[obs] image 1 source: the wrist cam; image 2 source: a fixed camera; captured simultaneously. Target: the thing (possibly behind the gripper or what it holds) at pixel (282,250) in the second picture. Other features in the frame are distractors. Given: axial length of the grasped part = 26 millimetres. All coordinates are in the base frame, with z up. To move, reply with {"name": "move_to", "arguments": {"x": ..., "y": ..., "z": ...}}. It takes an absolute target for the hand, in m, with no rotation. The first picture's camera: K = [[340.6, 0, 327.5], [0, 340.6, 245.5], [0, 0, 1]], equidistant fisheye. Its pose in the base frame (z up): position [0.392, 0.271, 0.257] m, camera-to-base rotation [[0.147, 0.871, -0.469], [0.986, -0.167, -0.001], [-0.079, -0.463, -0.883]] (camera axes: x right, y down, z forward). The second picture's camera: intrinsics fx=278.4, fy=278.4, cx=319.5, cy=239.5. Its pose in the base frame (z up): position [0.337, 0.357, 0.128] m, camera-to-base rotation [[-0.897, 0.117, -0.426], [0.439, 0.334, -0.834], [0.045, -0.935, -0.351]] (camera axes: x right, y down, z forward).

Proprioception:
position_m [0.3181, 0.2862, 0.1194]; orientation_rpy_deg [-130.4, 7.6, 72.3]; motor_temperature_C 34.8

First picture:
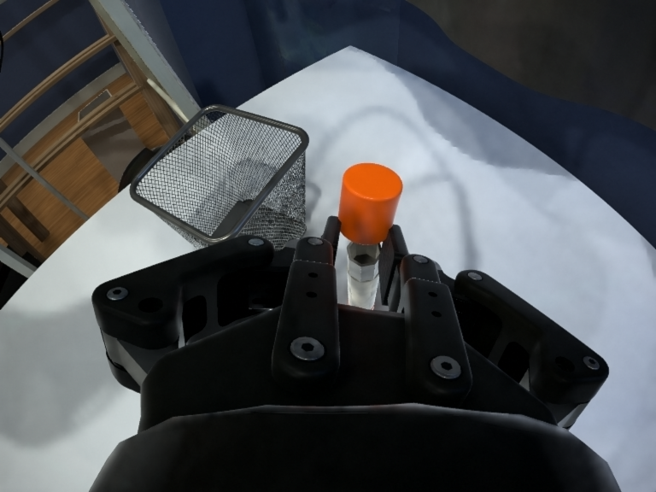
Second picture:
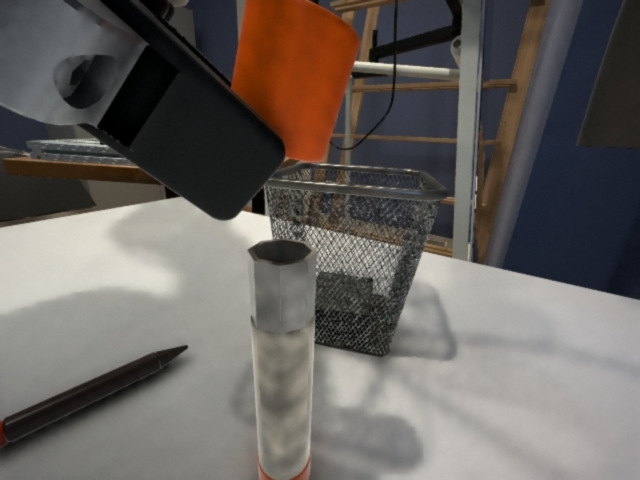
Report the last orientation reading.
[-130.4, 7.6, 72.3]
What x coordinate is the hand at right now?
0.3181 m
